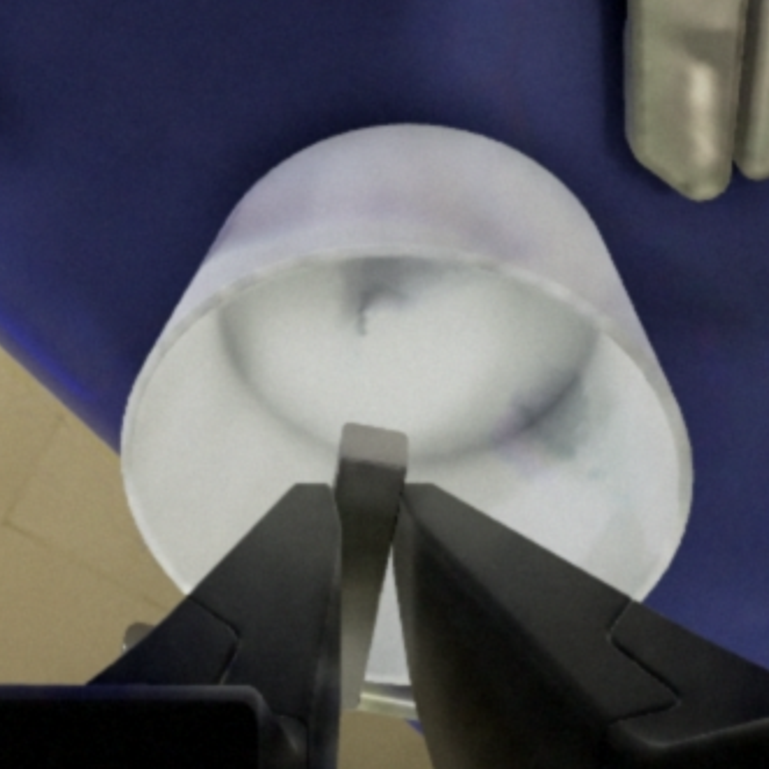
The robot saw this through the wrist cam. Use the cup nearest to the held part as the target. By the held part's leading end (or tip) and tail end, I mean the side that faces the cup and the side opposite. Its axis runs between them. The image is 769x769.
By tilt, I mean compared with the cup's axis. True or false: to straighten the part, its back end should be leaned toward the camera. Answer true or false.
false

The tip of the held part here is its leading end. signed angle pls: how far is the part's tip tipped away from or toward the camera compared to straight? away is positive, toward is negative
+6°

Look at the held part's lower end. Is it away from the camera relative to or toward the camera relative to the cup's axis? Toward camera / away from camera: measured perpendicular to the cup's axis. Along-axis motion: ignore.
away

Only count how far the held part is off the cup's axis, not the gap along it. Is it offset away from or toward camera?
Away

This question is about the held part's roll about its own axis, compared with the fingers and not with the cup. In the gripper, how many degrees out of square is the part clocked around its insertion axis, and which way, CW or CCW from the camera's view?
8° CW

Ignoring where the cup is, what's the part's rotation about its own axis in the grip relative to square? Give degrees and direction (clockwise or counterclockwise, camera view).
8° clockwise

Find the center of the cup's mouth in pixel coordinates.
(387, 492)

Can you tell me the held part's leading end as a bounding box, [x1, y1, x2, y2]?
[303, 418, 408, 666]

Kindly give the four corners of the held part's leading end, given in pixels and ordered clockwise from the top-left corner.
(343, 418), (408, 431), (361, 666), (303, 653)

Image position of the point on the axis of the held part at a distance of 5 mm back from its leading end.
(350, 578)

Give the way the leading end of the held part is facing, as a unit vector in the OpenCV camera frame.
[0.19, -0.35, 0.92]

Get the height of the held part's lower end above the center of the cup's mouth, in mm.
8.8 mm

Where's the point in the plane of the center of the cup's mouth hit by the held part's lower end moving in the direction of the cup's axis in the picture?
(357, 496)

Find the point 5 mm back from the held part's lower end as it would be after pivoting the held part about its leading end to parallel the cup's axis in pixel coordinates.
(349, 582)

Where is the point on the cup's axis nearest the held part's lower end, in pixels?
(385, 545)
